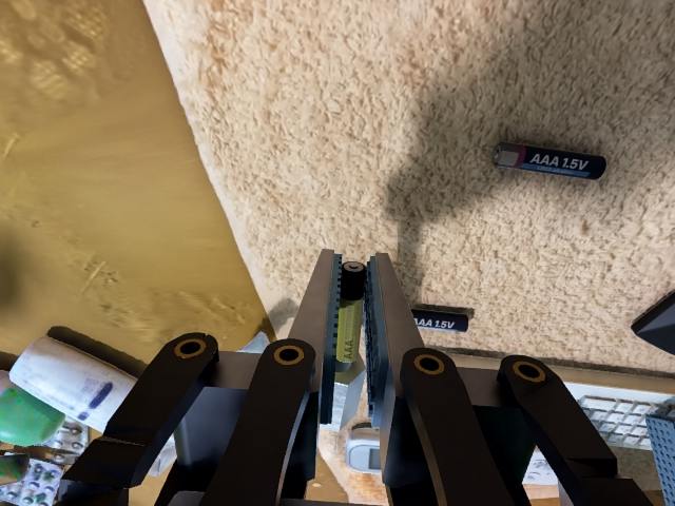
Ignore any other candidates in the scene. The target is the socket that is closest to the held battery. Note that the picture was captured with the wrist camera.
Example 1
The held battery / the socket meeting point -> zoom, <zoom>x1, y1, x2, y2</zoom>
<zoom>250, 270, 370, 390</zoom>
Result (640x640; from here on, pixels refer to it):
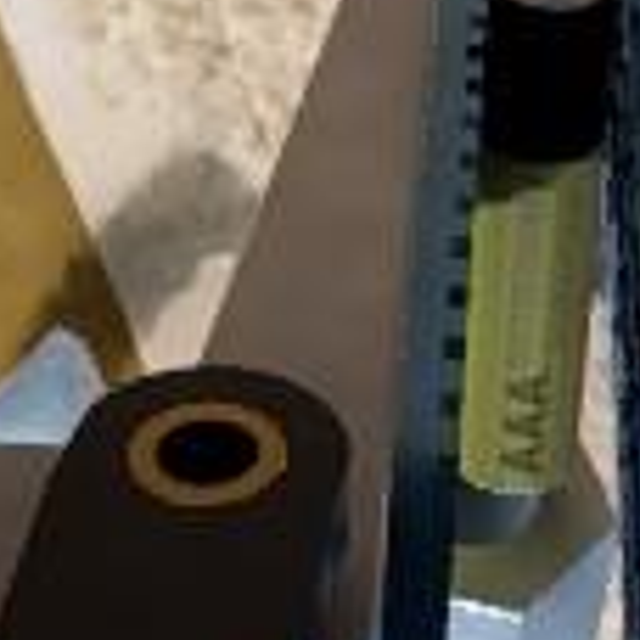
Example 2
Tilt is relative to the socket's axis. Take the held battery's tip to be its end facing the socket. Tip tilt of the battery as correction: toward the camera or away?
As correction, the tip should be tilted 6° away from the camera.
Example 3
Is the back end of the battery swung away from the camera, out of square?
Yes
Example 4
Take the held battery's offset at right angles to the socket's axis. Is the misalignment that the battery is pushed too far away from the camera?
Yes
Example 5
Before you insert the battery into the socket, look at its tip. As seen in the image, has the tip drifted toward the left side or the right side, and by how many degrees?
The right side, 4 degrees
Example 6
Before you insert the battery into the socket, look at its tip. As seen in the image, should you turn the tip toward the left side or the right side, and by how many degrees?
The left side, 4 degrees
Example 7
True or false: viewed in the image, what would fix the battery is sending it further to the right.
False
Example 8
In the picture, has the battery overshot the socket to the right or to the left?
It has overshot to the right.
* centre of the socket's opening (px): (467, 487)
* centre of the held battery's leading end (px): (511, 453)
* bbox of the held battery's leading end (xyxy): [447, 410, 576, 499]
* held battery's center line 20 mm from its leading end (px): (529, 248)
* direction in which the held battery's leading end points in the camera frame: [-0.06, 0.89, 0.46]
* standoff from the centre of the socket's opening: 2 mm
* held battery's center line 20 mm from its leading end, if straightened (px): (545, 269)
